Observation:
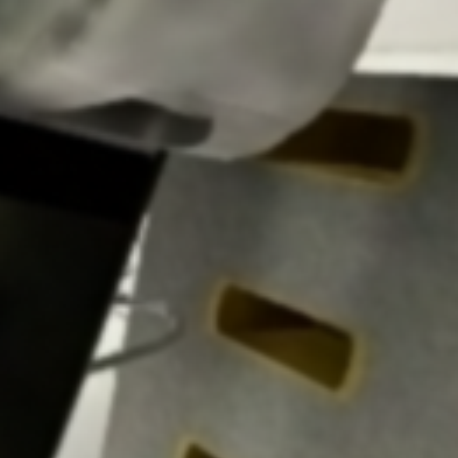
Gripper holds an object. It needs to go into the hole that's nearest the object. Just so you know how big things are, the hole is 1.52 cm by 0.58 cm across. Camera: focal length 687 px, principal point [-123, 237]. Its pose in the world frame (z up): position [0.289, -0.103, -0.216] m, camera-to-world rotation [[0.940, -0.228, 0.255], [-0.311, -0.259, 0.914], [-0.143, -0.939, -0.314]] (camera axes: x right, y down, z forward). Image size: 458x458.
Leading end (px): [172, 308]
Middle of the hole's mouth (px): [277, 332]
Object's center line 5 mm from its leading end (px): [126, 322]
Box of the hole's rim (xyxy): [212, 280, 358, 395]
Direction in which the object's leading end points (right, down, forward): [0.94, -0.24, 0.23]
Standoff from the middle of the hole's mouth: 12.9 mm
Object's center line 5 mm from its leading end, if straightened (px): [128, 309]
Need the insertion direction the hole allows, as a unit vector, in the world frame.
[0.97, 0.00, -0.24]
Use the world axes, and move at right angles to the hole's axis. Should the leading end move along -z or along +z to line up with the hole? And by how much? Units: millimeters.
-z, 2.6 mm
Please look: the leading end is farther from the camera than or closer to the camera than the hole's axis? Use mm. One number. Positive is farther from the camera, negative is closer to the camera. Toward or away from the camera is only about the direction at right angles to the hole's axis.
-0.5
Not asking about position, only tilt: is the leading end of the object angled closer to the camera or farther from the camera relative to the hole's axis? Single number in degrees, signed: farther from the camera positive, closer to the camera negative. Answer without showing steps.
-7
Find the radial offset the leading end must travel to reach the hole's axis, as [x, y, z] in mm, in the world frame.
[-0.6, -0.6, -2.6]
